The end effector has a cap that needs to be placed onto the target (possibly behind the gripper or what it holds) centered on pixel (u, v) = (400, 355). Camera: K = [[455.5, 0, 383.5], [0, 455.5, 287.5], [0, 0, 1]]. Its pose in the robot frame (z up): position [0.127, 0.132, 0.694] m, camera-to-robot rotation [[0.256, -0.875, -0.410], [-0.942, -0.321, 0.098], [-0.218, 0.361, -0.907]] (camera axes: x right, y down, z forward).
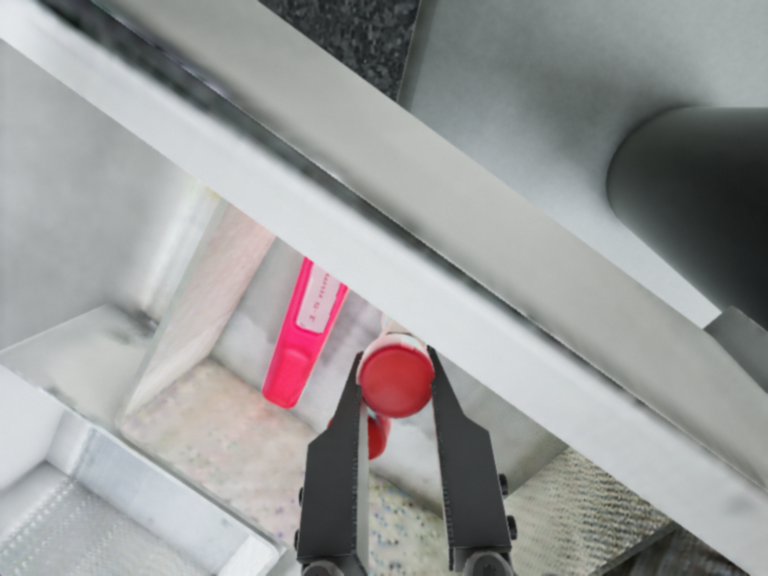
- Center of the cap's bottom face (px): (396, 368)
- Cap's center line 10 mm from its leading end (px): (395, 378)
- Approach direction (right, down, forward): [0.22, -0.36, 0.91]
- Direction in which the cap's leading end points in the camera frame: [0.05, -0.12, 0.99]
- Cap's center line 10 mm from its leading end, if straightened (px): (390, 386)
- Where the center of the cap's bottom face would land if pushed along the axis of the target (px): (401, 355)
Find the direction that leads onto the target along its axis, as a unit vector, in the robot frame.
[0.00, 0.00, -1.00]
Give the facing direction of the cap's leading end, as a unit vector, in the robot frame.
[-0.29, 0.08, -0.95]
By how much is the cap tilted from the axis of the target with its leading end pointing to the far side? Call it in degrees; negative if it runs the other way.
17
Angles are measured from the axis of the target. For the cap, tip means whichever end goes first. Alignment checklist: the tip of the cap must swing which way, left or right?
right
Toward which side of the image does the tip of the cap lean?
Left
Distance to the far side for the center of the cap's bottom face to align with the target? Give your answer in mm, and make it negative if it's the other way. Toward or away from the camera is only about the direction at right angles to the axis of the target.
0
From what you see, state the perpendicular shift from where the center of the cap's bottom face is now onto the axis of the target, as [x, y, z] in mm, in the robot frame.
[0.2, 0.4, 0.0]
